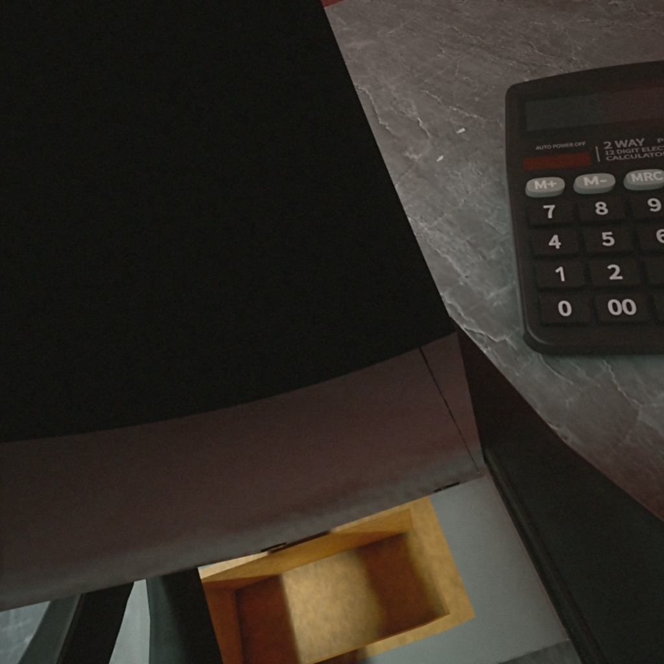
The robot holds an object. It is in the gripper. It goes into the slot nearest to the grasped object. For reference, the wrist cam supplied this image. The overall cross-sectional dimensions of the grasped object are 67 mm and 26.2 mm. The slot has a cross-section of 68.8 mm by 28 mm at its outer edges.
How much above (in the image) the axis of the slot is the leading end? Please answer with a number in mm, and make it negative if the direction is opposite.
31.2

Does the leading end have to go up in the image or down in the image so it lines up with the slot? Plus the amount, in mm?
31.2 mm down

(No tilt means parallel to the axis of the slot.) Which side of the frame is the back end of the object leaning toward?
Left

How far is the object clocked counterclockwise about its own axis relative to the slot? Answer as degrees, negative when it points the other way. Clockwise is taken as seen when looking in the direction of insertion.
-1.2

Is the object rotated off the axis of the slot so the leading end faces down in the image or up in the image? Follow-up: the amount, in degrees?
11.0° up

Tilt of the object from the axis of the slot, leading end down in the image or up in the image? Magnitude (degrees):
11.0° up

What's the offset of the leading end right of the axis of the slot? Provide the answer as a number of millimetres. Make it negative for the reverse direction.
14.3

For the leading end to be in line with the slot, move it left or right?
left

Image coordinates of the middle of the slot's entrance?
(310, 598)

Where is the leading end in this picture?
(354, 469)

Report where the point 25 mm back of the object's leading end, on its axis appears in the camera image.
(324, 463)

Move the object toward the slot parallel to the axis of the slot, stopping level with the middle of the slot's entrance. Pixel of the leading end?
(358, 478)

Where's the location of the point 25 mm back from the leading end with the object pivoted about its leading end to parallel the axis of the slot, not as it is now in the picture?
(339, 441)
